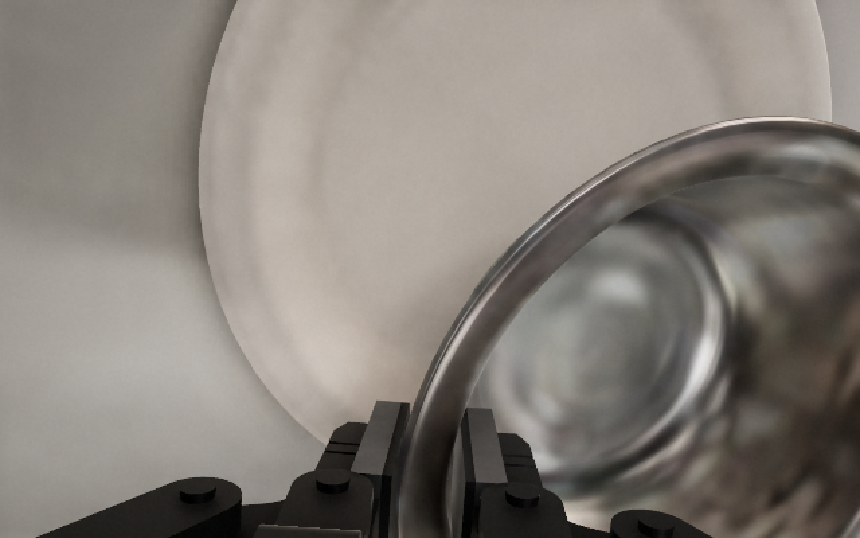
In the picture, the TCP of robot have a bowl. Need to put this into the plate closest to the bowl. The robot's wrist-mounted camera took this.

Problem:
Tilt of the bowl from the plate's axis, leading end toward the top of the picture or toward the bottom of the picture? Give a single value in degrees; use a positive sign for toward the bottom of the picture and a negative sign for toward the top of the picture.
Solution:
-7

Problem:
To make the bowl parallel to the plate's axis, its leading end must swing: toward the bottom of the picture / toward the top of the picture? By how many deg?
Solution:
7 deg down

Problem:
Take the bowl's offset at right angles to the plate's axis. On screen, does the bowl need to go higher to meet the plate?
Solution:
Yes

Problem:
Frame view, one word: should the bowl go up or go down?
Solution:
up

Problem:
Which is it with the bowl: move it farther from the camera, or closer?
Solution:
Move it closer to the camera, 21.0 mm.

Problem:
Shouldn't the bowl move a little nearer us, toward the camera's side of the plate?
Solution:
Yes
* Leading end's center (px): x=593, y=351
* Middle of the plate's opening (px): x=567, y=179
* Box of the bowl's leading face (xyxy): [453, 206, 717, 480]
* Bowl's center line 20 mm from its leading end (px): x=637, y=387
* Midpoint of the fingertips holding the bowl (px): x=429, y=464
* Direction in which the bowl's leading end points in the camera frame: [-0.33, -0.34, 0.88]
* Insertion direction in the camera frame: [-0.36, -0.23, 0.91]
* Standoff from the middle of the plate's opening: 10.7 mm
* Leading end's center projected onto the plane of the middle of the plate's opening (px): x=571, y=338
